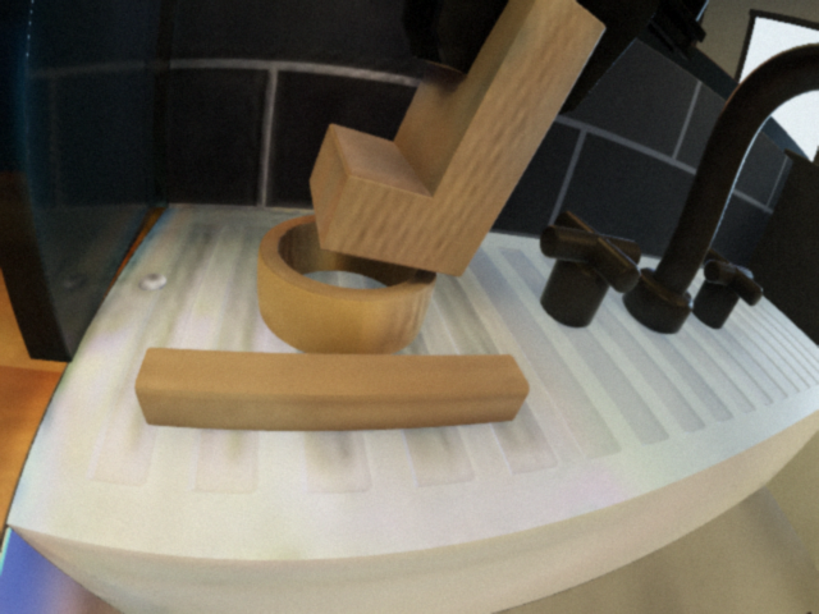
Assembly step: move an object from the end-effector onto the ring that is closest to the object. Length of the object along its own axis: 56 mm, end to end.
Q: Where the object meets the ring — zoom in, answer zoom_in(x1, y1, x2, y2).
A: zoom_in(170, 30, 540, 400)
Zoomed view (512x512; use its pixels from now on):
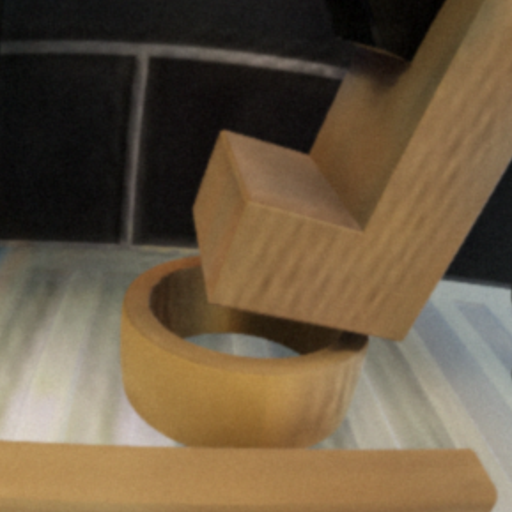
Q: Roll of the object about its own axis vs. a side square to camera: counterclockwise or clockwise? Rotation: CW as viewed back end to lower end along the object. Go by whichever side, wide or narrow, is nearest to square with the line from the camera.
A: Counterclockwise
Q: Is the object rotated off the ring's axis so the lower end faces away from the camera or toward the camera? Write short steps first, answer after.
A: If it were straight, the object would be seen about 67° from end-on
It's seen about 65° from end-on
Its back end leans 67 - 65 = 2° toward the camera, so its lower end points away from the camera
So: Away
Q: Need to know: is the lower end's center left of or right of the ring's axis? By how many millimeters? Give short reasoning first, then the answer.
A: Lower end at (290, 271), ring at (248, 305)
Gap along the axis ≈ 7.2 mm
Pushed straight on, it lands at (282, 312)
Its miss has a component of 35.5 px right
Scale that way ≈ 6.28 px/mm
Offset = 35.5 / 6.28 = 5.7 mm
So: 5.7 mm right
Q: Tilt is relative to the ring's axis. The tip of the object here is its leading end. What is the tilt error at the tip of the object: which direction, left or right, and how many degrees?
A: Left, 12°
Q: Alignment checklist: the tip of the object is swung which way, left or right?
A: left
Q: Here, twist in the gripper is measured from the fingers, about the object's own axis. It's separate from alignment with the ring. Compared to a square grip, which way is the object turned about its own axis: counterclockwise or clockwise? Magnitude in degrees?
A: 0°
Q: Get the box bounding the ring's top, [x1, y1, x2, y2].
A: [122, 255, 370, 377]
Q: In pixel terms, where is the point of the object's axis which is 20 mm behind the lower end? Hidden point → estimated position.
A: (344, 155)
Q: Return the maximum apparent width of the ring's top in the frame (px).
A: 250
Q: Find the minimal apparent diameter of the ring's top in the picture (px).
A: 118
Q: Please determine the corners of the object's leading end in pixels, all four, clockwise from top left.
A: (191, 210), (347, 249), (403, 344), (207, 306)
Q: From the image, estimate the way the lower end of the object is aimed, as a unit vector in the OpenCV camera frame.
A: [-0.40, 0.73, 0.55]
